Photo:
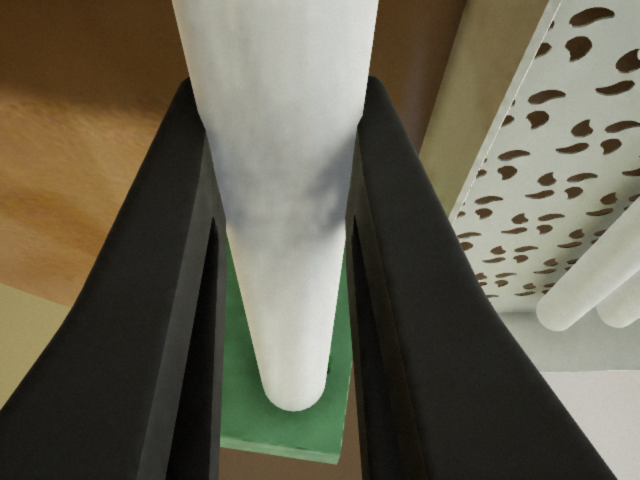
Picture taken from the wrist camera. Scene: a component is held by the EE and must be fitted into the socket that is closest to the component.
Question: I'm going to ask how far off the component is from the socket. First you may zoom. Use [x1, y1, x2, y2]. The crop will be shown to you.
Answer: [220, 270, 430, 480]
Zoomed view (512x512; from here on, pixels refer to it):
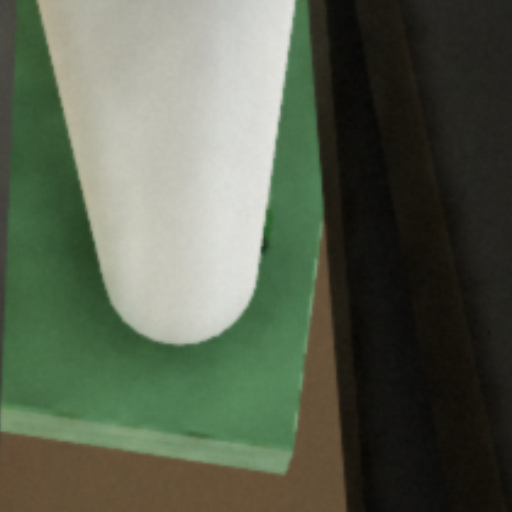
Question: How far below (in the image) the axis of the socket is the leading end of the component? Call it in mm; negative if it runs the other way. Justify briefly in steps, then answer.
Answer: Leading end at [180, 266], socket at [194, 214]
Gap along the axis ≈ 4.2 mm
Pushed straight in, it lands at [181, 274]
Its miss has a component of 59.5 px down in the image
Scale that way ≈ 8.71 px/mm
Offset = 59.5 / 8.71 = 6.8 mm
So: 6.8
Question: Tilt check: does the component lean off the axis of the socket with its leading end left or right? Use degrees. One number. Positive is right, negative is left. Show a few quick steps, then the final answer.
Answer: Leading end at [180, 266]
50 mm back along its center line: [174, 132]
If it were straight, that would be at [168, 143]
The difference has a component of 6.2 px right
At about 11.89 px/mm, that's 6.2 / 11.89 = 0.5 mm
Its back end leans asin(0.5 / 50) = 1° that way, so its leading end points left
So: -1
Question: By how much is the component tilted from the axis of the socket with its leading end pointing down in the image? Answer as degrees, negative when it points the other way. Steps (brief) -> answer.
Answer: Leading end at [180, 266]
50 mm back along its center line: [174, 132]
If it were straight, that would be at [168, 143]
The difference has a component of 10.7 px up in the image
At about 11.52 px/mm, that's 10.7 / 11.52 = 0.9 mm
Its back end leans asin(0.9 / 50) = 1° that way, so its leading end points down in the image
So: 1
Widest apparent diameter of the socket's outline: 159 px
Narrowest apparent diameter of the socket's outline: 156 px
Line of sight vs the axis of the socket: 13°
